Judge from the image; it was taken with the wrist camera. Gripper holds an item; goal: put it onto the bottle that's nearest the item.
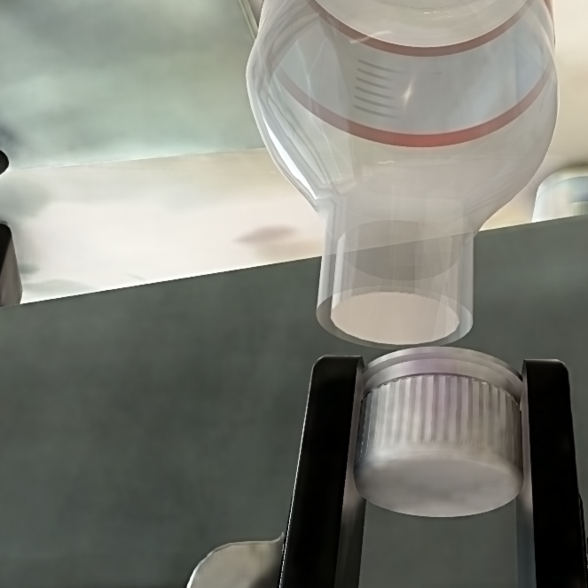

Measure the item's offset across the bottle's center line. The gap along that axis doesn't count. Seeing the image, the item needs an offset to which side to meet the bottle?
The left

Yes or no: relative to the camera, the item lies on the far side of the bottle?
No

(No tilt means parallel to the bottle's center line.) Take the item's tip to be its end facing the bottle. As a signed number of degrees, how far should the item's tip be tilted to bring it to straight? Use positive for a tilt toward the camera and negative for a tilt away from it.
+11.0°
